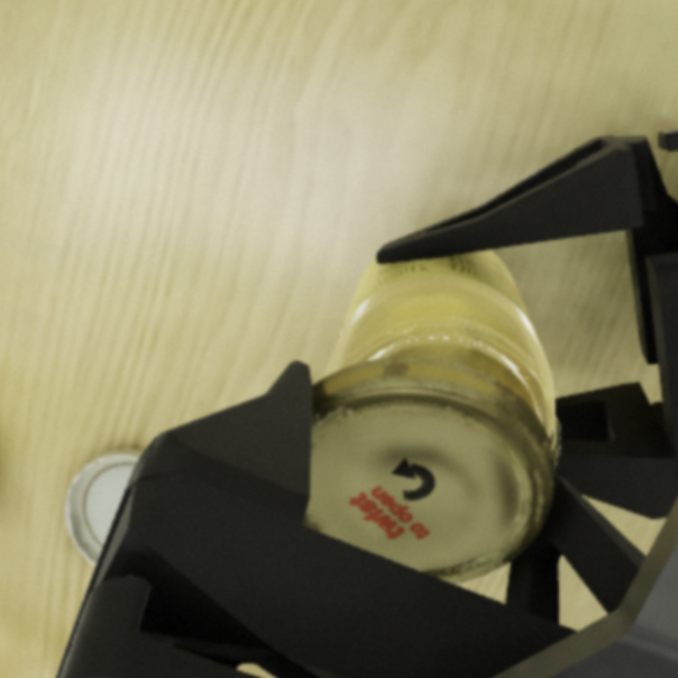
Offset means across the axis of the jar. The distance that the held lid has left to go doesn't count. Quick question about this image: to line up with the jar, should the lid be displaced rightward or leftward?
It should be displaced rightward.
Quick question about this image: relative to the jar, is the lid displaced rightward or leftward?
It's displaced leftward.
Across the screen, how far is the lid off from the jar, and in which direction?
5.1 mm to the left
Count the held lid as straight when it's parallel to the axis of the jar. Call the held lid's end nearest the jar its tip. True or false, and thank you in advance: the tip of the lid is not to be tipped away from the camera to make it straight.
False
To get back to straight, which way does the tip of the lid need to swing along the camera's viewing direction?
Away from the camera
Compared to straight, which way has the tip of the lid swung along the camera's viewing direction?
Toward the camera
